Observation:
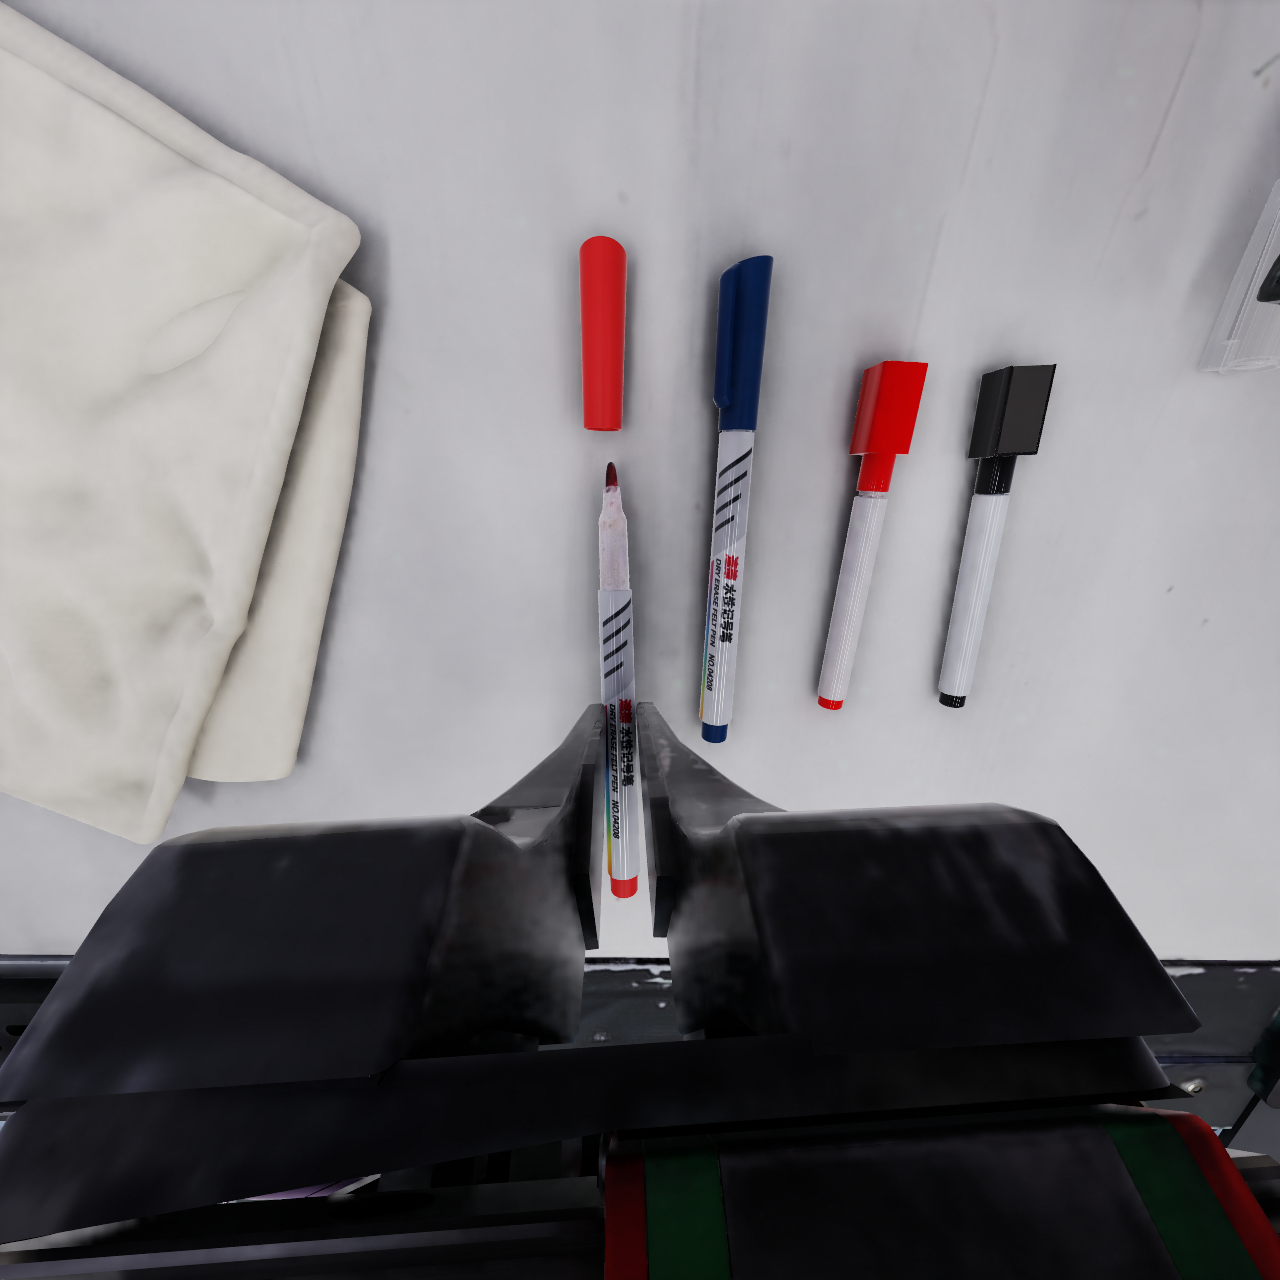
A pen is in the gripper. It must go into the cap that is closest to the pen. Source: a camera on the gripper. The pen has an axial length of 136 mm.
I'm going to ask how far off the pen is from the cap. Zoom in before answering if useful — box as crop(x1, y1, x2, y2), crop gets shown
crop(490, 380, 700, 590)
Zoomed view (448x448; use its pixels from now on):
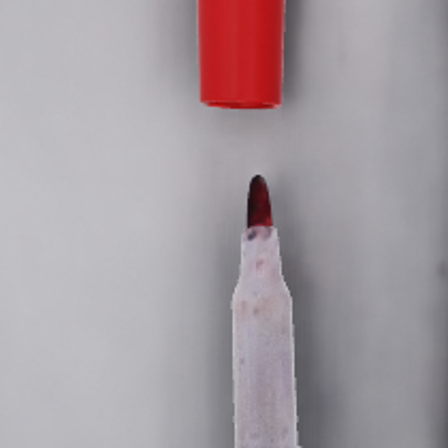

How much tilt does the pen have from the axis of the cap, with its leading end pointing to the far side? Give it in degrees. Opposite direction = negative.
10

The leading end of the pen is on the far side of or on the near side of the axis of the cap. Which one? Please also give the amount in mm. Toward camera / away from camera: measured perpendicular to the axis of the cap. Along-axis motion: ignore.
Unclear from this view: probably between 5.0 mm to the near side and 7.0 mm to the far side. A closer look or another angle would help.

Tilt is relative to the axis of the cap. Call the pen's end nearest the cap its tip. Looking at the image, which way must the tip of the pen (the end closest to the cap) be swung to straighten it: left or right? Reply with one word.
right

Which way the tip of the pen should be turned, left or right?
It should be turned to the right.
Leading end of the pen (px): (257, 175)
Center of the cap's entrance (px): (240, 105)
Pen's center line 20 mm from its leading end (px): (262, 328)
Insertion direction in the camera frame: [0.03, -0.94, -0.33]
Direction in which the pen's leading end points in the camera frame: [-0.02, -0.99, -0.17]
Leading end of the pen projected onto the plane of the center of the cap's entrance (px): (258, 104)
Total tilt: 10 deg
